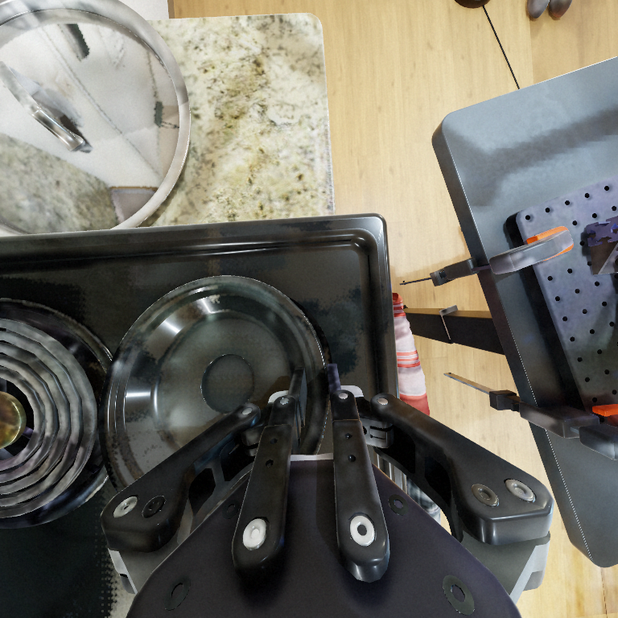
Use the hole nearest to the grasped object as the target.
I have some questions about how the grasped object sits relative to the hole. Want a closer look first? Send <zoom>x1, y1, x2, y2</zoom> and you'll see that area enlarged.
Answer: <zoom>110, 190, 440, 520</zoom>
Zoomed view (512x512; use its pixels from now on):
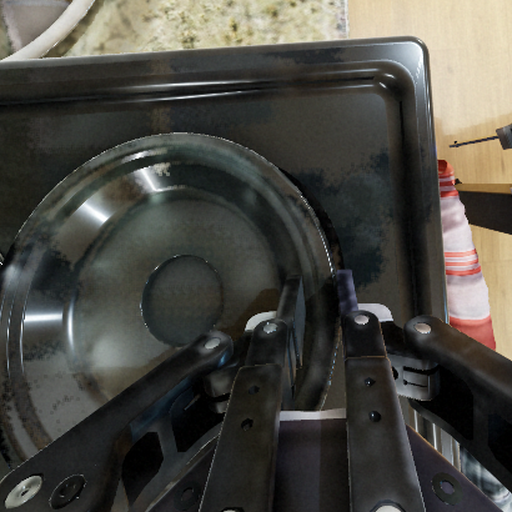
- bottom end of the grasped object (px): [185, 298]
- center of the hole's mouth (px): [216, 279]
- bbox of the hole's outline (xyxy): [87, 150, 344, 406]
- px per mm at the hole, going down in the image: 1.5
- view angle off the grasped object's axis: 26 degrees
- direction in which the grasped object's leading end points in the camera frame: [0.09, 0.29, 0.95]
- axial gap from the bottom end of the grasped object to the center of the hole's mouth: 17.5 mm
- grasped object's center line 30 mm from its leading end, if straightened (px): [163, 320]
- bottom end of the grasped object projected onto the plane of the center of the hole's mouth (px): [195, 288]
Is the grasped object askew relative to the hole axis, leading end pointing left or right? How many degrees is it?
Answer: right, 7 degrees
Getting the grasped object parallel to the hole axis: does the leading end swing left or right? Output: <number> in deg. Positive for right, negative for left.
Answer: -7
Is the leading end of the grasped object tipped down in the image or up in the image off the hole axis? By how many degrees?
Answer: down, 17 degrees
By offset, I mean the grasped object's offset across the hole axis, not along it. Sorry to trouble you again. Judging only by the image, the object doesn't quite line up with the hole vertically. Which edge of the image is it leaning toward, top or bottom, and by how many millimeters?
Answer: Bottom, 5.9 mm
